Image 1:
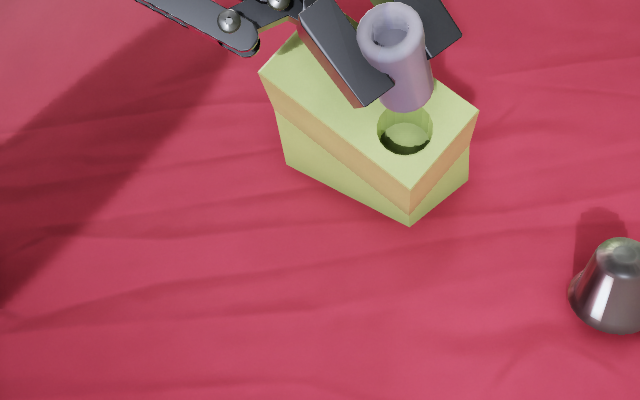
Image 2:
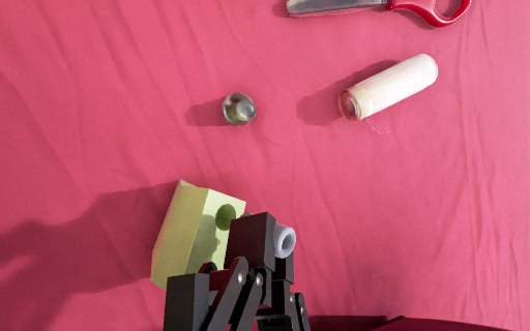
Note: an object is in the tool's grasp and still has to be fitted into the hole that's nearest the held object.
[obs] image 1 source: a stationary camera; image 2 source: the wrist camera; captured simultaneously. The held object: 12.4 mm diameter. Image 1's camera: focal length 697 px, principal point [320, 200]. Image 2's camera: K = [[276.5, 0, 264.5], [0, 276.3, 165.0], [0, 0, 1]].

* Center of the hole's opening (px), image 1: [404, 128]
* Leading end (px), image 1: [405, 88]
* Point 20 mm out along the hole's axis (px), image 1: [405, 94]
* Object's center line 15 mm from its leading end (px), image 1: [395, 54]
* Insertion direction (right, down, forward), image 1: [0.11, 0.26, 0.96]
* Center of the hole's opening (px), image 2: [226, 217]
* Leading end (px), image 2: [244, 225]
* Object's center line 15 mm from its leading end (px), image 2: [268, 235]
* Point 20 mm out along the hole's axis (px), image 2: [254, 223]
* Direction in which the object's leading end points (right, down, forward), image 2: [-0.73, -0.14, 0.67]
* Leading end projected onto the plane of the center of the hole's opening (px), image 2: [221, 220]
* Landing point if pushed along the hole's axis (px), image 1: [404, 116]
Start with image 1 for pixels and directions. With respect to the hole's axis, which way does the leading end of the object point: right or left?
Right
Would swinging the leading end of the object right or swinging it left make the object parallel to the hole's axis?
Left
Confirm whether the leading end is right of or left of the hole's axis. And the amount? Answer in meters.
0.000 m
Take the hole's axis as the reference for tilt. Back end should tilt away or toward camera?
toward
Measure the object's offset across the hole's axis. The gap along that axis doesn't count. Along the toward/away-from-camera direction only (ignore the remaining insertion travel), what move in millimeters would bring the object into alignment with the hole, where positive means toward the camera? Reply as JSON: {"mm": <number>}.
{"mm": 3}
